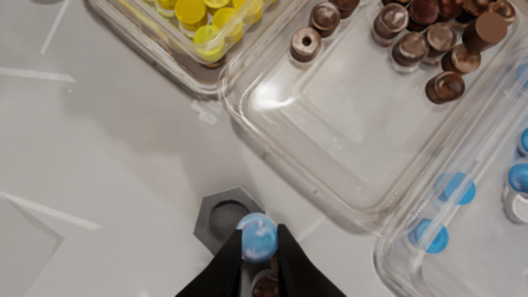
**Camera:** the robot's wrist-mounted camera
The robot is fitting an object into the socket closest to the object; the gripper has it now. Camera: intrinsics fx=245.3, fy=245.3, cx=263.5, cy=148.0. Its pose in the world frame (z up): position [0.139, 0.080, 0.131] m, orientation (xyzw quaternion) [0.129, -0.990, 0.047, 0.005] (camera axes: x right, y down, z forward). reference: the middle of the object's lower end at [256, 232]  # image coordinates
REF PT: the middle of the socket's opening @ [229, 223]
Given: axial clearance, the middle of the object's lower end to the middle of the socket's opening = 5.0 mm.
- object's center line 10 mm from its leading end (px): [256, 238]
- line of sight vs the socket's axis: 13.4°
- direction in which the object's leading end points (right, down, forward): [-0.01, 0.10, 1.00]
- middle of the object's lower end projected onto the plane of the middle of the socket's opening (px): [256, 230]
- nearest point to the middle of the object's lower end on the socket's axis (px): [228, 226]

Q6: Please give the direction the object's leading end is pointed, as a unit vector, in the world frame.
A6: [-0.02, 0.00, -1.00]

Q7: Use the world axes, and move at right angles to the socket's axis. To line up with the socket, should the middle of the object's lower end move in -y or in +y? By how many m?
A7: +y, 0.0003 m

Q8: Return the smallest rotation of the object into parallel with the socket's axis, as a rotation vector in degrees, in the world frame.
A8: [0, -1, 0]

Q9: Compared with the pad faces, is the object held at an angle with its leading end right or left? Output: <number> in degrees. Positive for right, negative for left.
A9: -0.3

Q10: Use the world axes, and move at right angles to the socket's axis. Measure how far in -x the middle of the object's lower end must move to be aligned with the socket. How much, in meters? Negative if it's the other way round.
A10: -0.0138

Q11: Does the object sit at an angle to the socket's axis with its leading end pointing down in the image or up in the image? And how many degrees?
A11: down, 0.5°

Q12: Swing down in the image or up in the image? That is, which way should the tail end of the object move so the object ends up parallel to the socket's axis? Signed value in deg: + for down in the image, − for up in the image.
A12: 0.5

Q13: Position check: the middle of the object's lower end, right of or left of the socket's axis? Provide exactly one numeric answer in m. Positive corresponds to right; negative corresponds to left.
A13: 0.0134

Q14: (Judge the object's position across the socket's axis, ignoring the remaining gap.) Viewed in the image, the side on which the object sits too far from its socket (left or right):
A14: Right

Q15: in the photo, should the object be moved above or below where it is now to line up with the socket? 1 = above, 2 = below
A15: 1

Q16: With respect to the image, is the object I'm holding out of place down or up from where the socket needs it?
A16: down
